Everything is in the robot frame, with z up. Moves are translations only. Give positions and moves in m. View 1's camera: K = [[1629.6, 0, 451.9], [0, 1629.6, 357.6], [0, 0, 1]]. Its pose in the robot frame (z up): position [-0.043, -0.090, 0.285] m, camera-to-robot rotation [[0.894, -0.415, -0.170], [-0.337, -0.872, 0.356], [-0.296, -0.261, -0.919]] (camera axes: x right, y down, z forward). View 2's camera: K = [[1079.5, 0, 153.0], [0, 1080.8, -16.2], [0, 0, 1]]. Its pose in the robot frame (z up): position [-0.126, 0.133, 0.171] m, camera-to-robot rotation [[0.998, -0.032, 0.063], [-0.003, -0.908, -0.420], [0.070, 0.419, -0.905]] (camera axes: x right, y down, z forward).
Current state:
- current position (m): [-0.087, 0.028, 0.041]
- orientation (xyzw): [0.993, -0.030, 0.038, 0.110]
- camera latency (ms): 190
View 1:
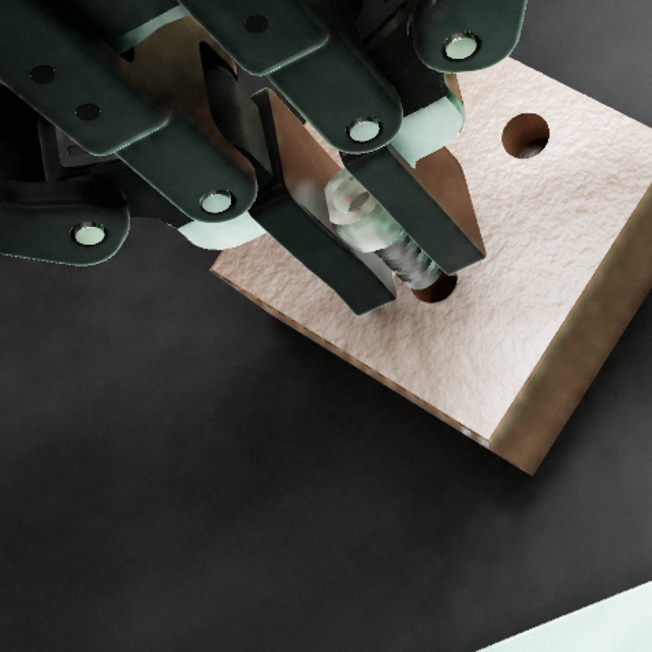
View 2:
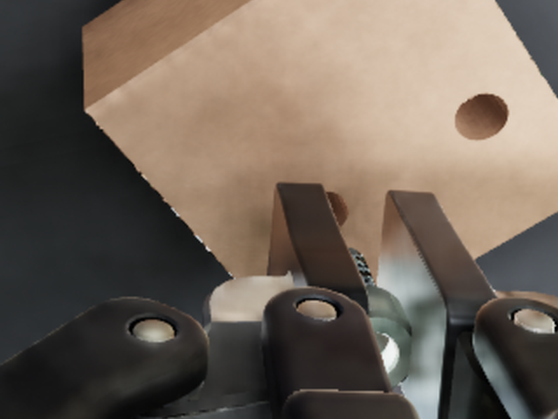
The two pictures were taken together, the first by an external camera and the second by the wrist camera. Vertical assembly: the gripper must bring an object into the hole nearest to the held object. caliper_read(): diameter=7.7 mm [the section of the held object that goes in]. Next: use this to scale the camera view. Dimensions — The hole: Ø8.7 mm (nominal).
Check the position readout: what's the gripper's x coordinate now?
-0.087 m
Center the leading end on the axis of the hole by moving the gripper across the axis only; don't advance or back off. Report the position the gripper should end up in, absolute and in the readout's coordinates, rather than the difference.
[-0.088, 0.030, 0.041]
